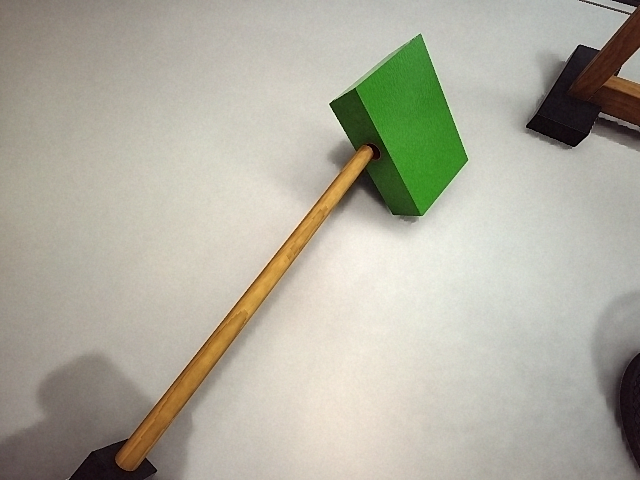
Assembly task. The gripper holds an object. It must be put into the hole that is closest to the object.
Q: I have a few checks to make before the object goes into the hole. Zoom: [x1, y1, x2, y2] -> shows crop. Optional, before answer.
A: [320, 90, 420, 190]
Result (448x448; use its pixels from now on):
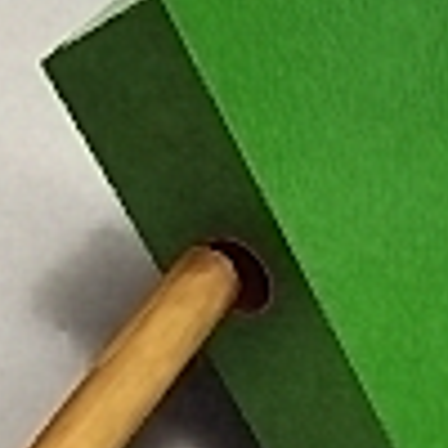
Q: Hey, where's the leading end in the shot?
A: x=214, y=269
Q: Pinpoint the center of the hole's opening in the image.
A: x=235, y=276
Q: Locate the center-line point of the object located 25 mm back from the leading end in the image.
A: x=99, y=417
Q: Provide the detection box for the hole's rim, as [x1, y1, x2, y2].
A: [201, 239, 269, 312]
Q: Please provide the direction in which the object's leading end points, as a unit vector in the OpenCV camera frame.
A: [0.56, -0.76, 0.34]
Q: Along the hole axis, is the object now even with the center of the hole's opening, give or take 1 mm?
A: yes
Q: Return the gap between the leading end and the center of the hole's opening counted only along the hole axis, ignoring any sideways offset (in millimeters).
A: 1 mm
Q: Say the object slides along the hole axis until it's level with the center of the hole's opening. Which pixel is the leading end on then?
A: x=218, y=265
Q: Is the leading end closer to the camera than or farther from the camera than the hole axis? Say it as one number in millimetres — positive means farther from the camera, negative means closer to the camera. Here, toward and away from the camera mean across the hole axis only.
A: +1
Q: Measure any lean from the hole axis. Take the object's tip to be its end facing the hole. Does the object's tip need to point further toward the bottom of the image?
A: Yes
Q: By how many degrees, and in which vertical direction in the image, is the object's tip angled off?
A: 7° up
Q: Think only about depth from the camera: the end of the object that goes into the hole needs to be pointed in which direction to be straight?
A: Toward the camera
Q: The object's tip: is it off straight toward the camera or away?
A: Away, by 3°.
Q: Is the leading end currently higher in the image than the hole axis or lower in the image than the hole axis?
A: higher
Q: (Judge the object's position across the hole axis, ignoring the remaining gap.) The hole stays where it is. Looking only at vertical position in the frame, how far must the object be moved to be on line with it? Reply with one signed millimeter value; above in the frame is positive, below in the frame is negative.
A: -2 mm
